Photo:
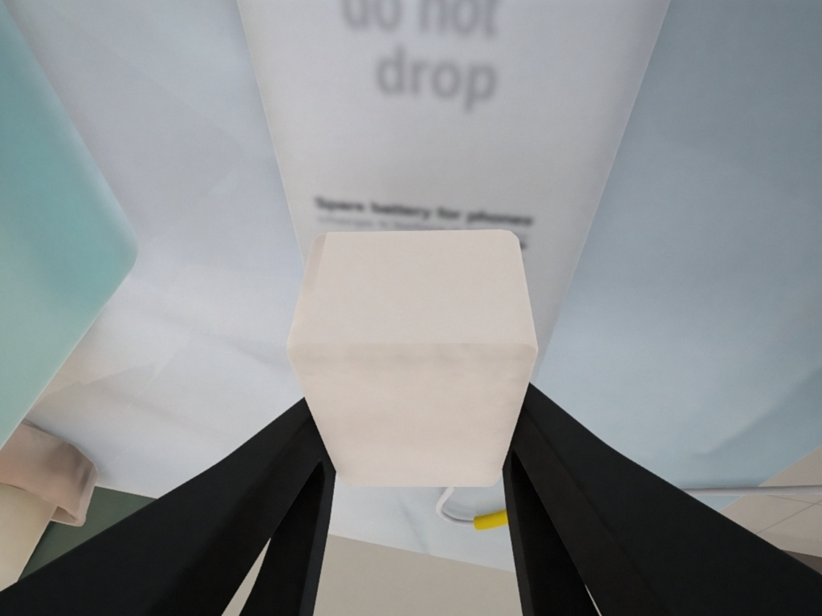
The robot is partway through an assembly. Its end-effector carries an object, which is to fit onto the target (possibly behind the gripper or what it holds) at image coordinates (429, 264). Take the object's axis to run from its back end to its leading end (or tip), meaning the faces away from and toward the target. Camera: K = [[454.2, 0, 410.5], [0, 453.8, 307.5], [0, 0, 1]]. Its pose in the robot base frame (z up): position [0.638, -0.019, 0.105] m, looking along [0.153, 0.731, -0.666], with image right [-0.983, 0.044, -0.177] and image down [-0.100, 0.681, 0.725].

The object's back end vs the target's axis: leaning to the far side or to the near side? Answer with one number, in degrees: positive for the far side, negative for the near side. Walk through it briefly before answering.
Leading end at [416, 329]
20 mm back along its center line: [413, 422]
If it were straight, that would be at [396, 417]
The difference has a component of 2.1 px to the far side
At about 2.82 px/mm, that's 2.1 / 2.82 = 0.7 mm
Its back end leans asin(0.7 / 20) = 2° that way, so its leading end points to the near side
Answer: 2

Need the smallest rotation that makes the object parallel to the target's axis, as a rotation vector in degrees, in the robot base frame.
[4, 8, 0]

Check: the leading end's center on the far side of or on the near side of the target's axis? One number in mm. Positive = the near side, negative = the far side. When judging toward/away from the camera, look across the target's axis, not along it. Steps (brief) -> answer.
Leading end at [416, 329], target at [429, 264]
Gap along the axis ≈ 20.0 mm
Pushed straight on, it lands at [430, 263]
Its miss has a component of 1.7 px to the near side
Scale that way ≈ 3.23 px/mm
Offset = 1.7 / 3.23 = 0.5 mm
Answer: 0.5

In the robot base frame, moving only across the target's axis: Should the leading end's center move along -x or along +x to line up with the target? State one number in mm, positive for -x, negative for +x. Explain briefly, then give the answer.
Move right ≈ -0.3 mm, along [-0.98, 0.18, 0.00]
Move to the far side ≈ 0.5 mm, along [0.18, 0.98, 0.00]
x: -0.3 × -0.98 + 0.5 × 0.18 = 0.4 mm
Answer: -0.4

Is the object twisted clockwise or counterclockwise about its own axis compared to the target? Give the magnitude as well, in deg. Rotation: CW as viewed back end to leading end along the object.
counterclockwise, 2°

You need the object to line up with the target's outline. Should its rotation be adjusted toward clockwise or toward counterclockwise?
It should be adjusted toward clockwise.

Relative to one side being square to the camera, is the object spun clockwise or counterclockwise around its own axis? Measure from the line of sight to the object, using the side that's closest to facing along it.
counterclockwise

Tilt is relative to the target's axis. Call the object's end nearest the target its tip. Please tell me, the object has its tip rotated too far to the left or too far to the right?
Too far to the left.

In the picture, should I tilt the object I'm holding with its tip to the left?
No

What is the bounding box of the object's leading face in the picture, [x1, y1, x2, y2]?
[303, 224, 520, 394]

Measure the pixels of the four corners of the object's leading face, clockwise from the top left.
[303, 227], [520, 224], [489, 394], [352, 393]

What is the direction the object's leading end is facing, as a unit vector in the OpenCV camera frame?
[0.03, -0.77, 0.63]
